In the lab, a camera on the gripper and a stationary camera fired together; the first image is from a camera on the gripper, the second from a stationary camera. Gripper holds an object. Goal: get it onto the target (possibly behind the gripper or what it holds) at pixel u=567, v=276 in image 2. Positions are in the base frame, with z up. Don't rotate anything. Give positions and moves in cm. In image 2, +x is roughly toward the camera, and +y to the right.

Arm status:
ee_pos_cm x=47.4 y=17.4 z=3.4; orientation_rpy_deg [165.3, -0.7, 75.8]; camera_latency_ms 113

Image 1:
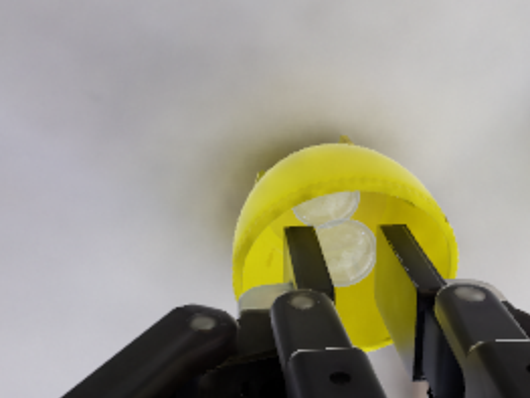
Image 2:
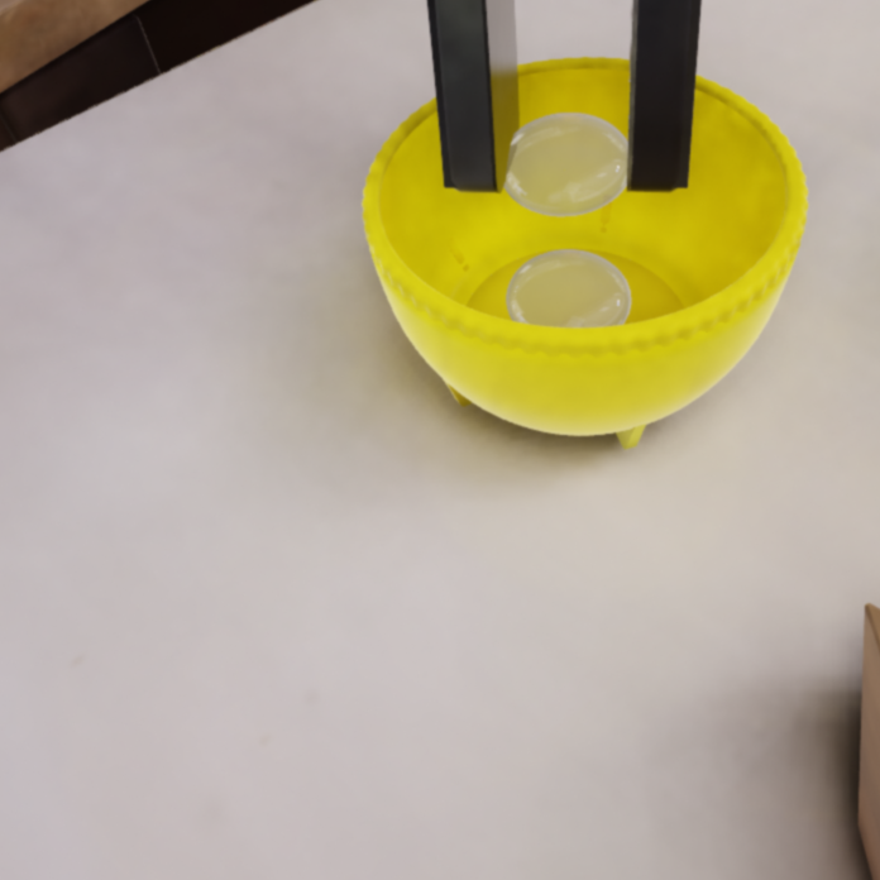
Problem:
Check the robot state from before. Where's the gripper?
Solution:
x=47.4 y=17.4 z=3.4
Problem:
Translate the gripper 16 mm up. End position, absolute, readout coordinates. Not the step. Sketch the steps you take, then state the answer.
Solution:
Now at x=47.4 y=17.4 z=3.4
Move by x=0.0 y=0.0 z=1.6
x: 47.4 + 0.0 = 47.4
y: 17.4 + 0.0 = 17.4
z: 3.4 + 1.6 = 5.0
=> x=47.4 y=17.4 z=5.0
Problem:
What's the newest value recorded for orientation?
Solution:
[165.3, -0.7, 75.8]
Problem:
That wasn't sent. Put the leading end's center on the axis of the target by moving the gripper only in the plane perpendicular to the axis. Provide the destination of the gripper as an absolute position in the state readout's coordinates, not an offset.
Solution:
x=47.6 y=17.4 z=3.4
